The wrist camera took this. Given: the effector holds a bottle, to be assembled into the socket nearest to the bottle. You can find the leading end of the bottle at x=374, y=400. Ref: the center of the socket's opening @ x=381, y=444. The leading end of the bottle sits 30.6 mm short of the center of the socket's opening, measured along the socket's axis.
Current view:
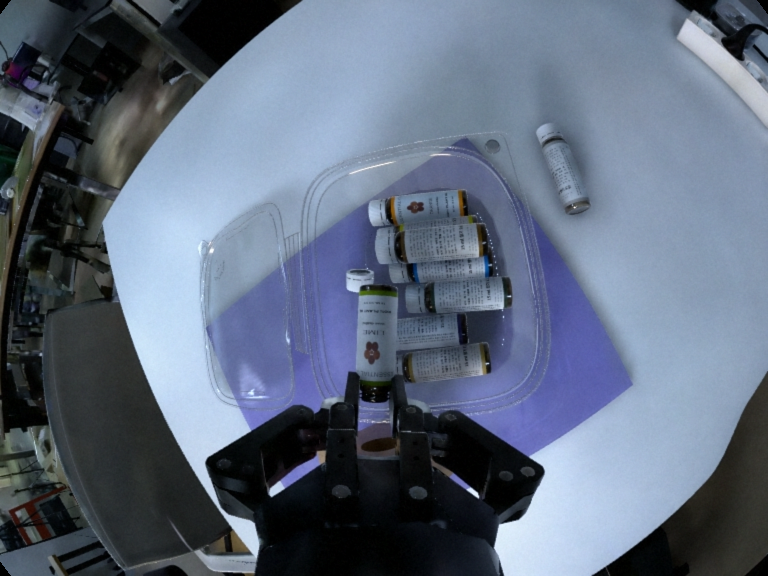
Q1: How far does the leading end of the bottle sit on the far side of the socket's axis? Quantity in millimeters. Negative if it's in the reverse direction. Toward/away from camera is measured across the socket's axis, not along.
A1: -4.1
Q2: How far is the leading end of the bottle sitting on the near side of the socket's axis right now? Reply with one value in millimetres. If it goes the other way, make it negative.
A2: 4.1
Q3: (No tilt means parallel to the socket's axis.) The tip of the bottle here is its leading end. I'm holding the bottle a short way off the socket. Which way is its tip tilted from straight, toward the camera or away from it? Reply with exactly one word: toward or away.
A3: away
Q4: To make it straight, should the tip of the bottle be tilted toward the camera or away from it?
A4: The tip should be tilted 3° toward the camera.
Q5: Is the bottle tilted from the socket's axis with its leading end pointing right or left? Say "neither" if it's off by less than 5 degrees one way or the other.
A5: left
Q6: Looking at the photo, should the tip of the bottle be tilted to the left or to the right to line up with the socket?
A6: To the right.
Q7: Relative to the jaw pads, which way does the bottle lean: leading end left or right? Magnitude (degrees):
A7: 0 degrees
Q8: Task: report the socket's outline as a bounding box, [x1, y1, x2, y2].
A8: [360, 437, 403, 451]
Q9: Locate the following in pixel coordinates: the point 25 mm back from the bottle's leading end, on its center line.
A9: x=375, y=360
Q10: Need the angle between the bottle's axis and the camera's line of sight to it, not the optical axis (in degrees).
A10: 77
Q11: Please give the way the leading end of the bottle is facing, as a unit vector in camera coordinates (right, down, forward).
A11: [-0.04, 0.99, -0.12]
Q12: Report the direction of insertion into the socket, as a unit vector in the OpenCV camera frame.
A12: [0.16, 0.98, -0.15]
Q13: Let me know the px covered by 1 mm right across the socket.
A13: 1.6
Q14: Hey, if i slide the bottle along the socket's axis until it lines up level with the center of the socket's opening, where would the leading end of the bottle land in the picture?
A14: x=382, y=446
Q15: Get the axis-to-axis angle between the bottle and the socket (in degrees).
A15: 11
